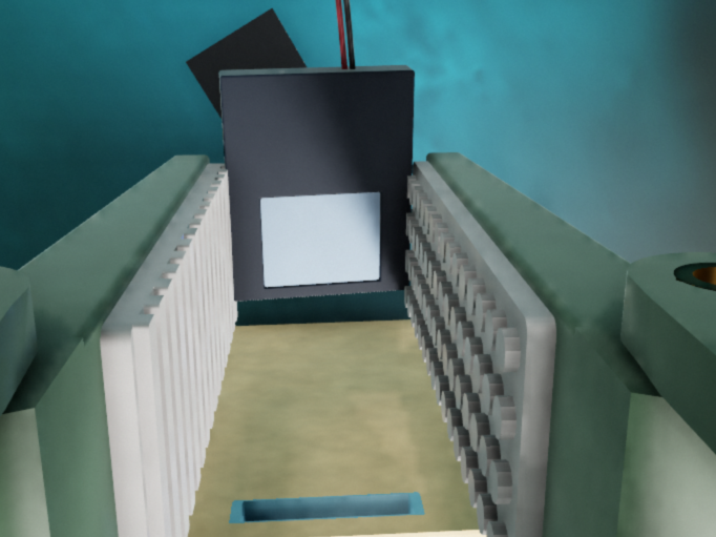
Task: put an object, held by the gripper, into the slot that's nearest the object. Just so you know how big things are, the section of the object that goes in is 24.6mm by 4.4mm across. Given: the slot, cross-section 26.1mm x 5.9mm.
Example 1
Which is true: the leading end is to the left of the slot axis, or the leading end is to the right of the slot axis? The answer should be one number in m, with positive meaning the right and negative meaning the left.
0.0002
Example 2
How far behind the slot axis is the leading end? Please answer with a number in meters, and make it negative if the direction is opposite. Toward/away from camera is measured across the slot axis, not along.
0.0004
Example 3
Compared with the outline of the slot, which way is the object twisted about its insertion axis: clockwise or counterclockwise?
It's twisted counterclockwise.
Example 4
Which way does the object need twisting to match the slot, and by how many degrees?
Clockwise, 6.3°
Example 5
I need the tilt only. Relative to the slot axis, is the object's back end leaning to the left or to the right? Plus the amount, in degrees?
0.8° right
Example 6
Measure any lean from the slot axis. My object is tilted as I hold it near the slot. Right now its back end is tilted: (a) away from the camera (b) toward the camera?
b
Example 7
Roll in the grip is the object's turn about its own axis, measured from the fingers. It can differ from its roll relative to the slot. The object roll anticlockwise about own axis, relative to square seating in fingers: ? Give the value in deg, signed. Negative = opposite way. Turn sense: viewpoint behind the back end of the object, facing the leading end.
6.5
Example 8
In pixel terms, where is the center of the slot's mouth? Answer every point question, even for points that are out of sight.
(326, 507)
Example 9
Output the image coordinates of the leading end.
(320, 289)
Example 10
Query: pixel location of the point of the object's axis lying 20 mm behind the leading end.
(318, 150)
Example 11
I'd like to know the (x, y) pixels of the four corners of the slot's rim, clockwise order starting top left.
(242, 501), (409, 493), (414, 513), (239, 521)
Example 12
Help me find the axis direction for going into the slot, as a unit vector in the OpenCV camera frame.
[0.02, 0.95, 0.30]
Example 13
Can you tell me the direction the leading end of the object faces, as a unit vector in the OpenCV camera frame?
[0.00, 0.91, 0.41]
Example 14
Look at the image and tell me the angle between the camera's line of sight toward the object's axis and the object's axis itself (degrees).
66.6
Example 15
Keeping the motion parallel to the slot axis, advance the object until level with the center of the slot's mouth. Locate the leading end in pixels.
(327, 505)
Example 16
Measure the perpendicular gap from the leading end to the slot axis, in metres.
0.0004
